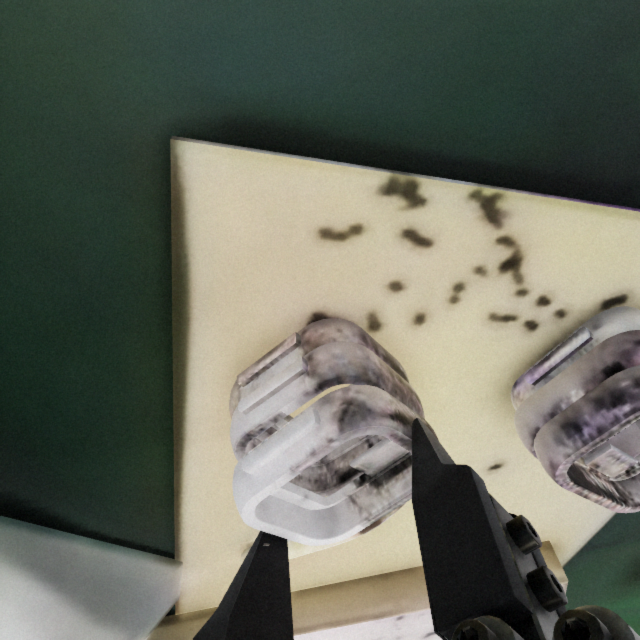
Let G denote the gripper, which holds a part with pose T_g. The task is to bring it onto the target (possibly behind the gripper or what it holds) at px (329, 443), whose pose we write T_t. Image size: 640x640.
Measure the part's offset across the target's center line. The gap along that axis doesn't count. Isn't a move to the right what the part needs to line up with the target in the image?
No
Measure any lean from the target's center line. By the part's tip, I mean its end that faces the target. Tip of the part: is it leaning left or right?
Left.
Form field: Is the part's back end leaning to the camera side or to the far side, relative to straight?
The back end leans 3° to the far side.
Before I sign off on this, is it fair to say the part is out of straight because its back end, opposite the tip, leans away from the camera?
Yes
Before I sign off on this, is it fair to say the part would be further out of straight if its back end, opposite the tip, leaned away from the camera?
Yes
